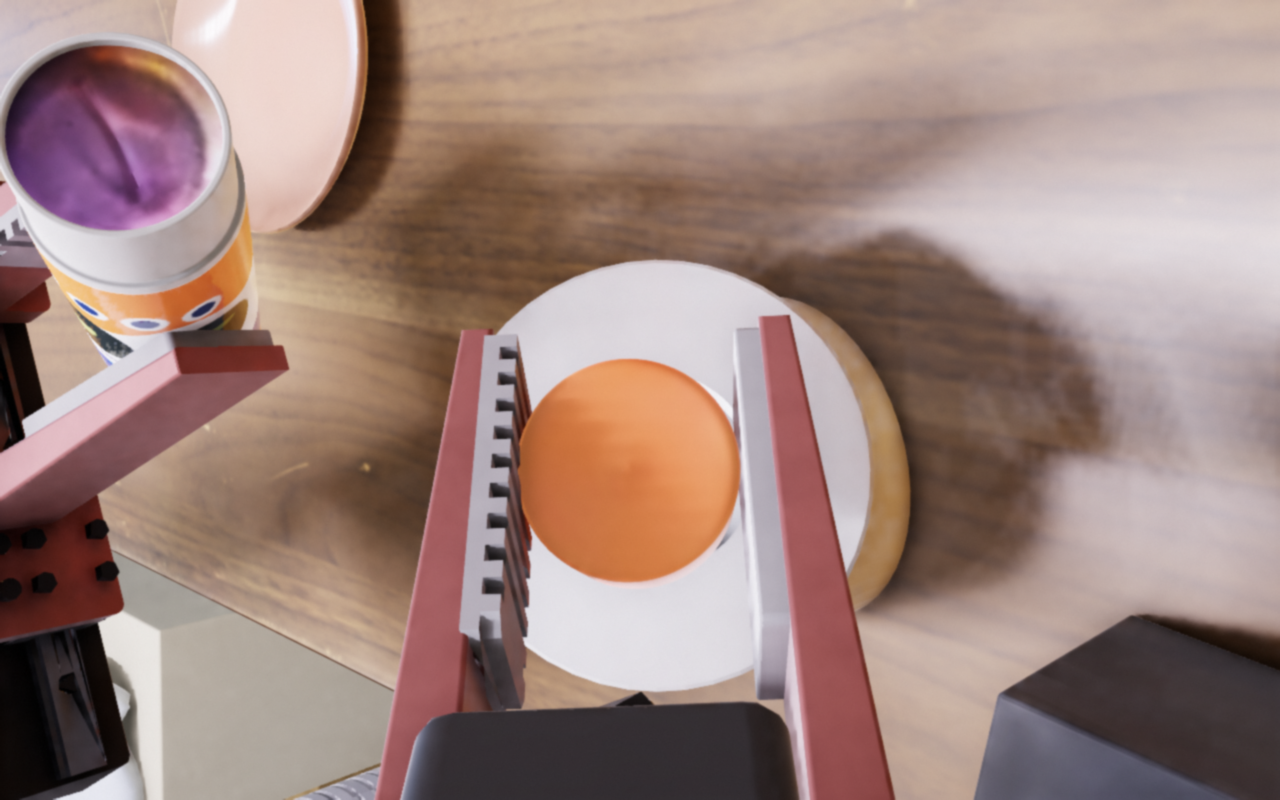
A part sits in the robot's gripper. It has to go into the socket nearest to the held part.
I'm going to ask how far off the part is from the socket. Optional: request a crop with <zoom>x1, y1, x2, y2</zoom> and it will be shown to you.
<zoom>490, 280, 910, 700</zoom>
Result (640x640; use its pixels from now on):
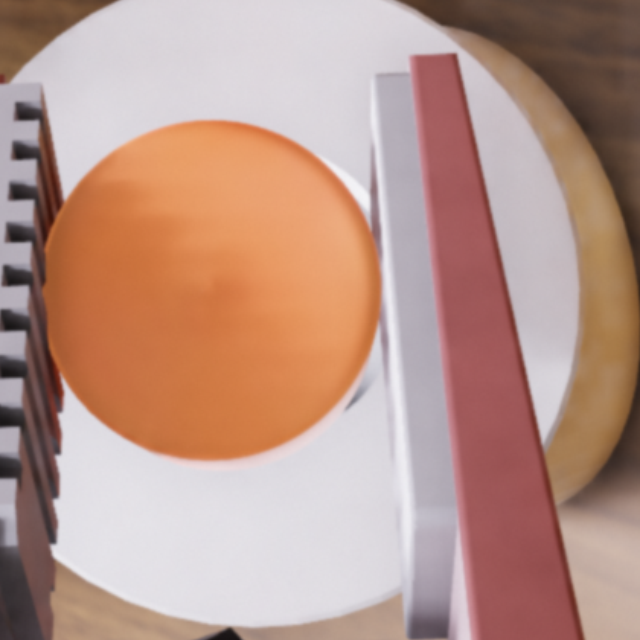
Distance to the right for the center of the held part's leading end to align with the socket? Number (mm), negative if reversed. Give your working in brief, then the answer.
Leading end at (222, 317), socket at (252, 290)
Gap along the axis ≈ 27.3 mm
Pushed straight in, it lands at (240, 333)
Its miss has a component of 11.7 px to the left
Scale that way ≈ 9.56 px/mm
Offset = 11.7 / 9.56 = 1.2 mm
Answer: 1.2
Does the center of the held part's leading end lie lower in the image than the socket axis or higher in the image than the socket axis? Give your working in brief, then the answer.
Leading end at (222, 317), socket at (252, 290)
Gap along the axis ≈ 27.3 mm
Pushed straight in, it lands at (240, 333)
Its miss has a component of 42.9 px toward the bottom of the picture
Scale that way ≈ 9.58 px/mm
Offset = 42.9 / 9.58 = 4.5 mm
Answer: Lower
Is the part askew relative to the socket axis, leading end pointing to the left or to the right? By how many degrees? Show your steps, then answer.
Leading end at (222, 317)
20 mm back along its center line: (212, 292)
If it were straight, that would be at (205, 302)
The difference has a component of 6.9 px to the right
At about 12.55 px/mm, that's 6.9 / 12.55 = 0.5 mm
Its tail end leans asin(0.5 / 20) = 1° that way, so its leading end points to the left
Answer: 1 degree left
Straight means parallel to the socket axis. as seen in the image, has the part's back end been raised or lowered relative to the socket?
it's been raised.
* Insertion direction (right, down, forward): [0.07, 0.13, 0.99]
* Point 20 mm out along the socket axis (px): (241, 274)
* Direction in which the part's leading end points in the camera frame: [0.04, 0.17, 0.98]
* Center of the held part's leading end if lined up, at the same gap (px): (236, 267)
